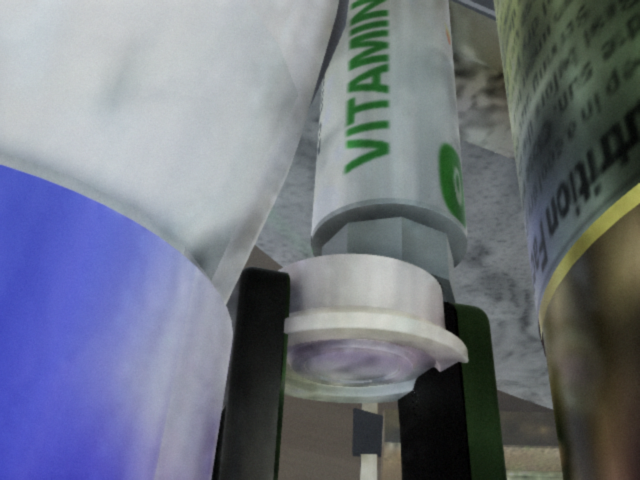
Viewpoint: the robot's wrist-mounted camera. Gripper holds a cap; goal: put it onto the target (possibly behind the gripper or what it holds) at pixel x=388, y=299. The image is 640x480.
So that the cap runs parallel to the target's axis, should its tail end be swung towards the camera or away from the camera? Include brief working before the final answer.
If it were straight, the cap would be seen about 61° from end-on
It's seen about 65° from end-on
Its tail end leans 65 - 61 = 4° away from the camera, so its leading end points towards the camera
=> towards

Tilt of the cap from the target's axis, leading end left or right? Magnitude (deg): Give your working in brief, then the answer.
Leading end at (352, 293)
10 mm back along its center line: (352, 352)
If it were straight, that would be at (350, 351)
The difference has a component of 1.5 px right
At about 6.5 px/mm, that's 1.5 / 6.5 = 0.2 mm
Its tail end leans asin(0.2 / 10) = 1° that way, so its leading end points left
=> left, 1°

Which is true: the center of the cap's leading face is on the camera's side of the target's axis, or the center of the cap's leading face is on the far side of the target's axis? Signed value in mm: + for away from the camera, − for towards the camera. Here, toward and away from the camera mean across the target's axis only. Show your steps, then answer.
Leading end at (352, 293), target at (388, 299)
Gap along the axis ≈ 2.9 mm
Pushed straight on, it lands at (352, 278)
Its miss has a component of 20.7 px towards the camera
Scale that way ≈ 2.91 px/mm
Offset = 20.7 / 2.91 = 7.1 mm
=> -7.1

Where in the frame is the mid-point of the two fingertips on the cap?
(351, 306)

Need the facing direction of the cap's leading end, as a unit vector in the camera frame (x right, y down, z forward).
[0.02, -0.87, 0.50]

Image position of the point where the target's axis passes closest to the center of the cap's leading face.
(388, 314)
